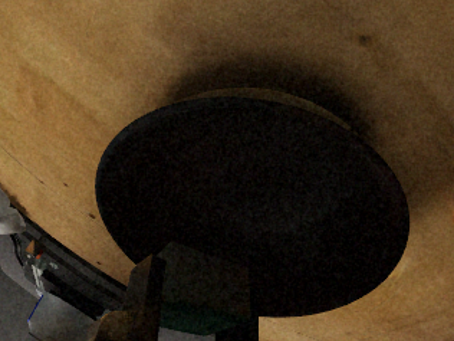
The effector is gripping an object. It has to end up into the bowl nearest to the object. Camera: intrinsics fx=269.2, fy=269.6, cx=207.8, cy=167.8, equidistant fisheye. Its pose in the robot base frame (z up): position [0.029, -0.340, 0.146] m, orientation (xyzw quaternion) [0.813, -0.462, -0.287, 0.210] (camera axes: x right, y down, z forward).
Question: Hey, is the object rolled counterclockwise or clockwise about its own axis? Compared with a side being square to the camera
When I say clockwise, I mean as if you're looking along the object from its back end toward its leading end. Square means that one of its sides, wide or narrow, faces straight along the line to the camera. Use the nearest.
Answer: clockwise

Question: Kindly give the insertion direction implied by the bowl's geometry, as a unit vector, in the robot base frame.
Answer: [0.00, 0.00, -1.00]

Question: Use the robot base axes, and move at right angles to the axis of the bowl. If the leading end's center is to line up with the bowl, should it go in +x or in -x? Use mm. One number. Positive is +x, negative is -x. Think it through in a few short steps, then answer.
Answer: Move right ≈ 20.4 mm, along [0.31, -0.95, 0.00]
Move away from the camera ≈ 3.6 mm, along [-0.95, -0.31, 0.00]
x: 20.4 × 0.31 + 3.6 × -0.95 = 2.9 mm
Answer: 2.9

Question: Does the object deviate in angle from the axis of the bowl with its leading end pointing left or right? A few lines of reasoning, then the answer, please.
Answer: Leading end at (191, 270)
20 mm back along its center line: (188, 309)
If it were straight, that would be at (177, 307)
The difference has a component of 11.1 px right
At about 2.32 px/mm, that's 11.1 / 2.32 = 4.8 mm
Its back end leans asin(4.8 / 20) = 14° that way, so its leading end points left
Answer: left

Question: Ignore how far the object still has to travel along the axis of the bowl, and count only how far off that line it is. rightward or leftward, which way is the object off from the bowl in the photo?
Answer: leftward

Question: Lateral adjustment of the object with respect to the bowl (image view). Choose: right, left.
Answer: Right

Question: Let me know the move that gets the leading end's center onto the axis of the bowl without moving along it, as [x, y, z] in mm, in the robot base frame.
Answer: [2.8, -20.6, 0.0]

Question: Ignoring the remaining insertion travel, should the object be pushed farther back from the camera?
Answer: Yes.

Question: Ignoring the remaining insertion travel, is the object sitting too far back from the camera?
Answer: No.
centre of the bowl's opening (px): (239, 255)
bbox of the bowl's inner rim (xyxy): [99, 108, 402, 315]
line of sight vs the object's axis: 63°
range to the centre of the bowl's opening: 14.2 cm
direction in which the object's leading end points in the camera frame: [0.04, -0.65, 0.76]
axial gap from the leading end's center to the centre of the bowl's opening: 18.4 mm
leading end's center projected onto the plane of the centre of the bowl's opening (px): (202, 240)
